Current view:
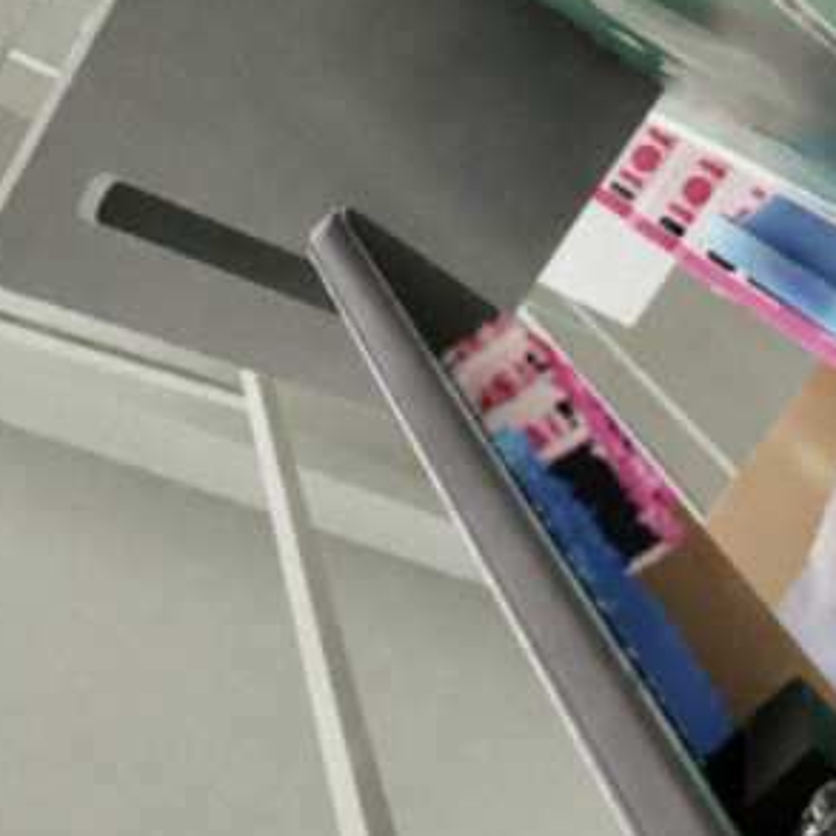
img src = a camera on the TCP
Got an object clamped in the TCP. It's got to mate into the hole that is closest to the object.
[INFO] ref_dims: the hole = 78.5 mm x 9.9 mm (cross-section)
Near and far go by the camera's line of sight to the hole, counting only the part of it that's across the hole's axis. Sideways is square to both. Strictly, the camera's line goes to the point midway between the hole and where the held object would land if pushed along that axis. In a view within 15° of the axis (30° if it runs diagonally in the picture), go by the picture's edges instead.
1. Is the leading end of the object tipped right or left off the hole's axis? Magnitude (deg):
2 deg left
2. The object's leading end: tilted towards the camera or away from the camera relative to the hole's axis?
towards
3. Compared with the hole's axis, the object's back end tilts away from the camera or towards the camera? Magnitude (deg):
12 deg away
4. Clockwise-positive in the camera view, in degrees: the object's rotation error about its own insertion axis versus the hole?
11°
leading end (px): [444, 295]
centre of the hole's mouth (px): [277, 269]
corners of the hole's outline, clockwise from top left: [114, 177], [430, 310], [409, 343], [90, 219]
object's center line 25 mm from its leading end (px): [509, 386]
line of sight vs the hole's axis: 30 deg
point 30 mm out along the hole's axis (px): [305, 345]
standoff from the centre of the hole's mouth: 30.8 mm
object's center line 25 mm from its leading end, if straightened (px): [497, 370]
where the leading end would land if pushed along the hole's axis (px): [397, 227]
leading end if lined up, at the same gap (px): [305, 348]
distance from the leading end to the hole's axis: 27.8 mm
